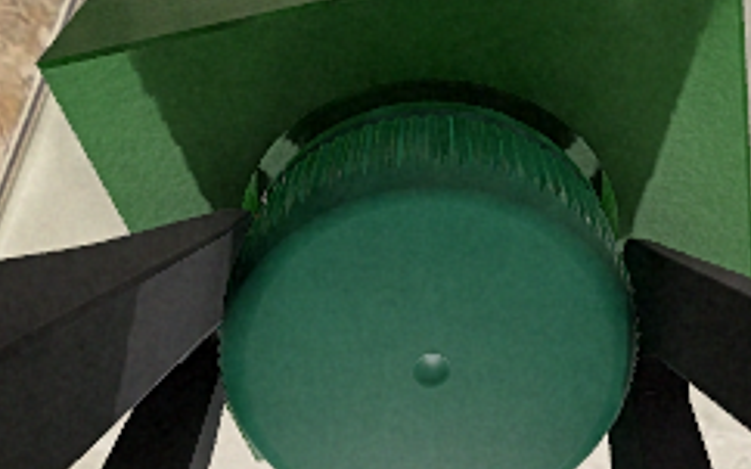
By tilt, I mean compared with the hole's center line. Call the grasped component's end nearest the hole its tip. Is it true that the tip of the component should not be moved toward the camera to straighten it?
No

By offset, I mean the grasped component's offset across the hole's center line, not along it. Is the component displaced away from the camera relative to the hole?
Yes

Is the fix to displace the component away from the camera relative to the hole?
No

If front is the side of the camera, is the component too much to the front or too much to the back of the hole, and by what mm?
Too much to the back, 1 mm.
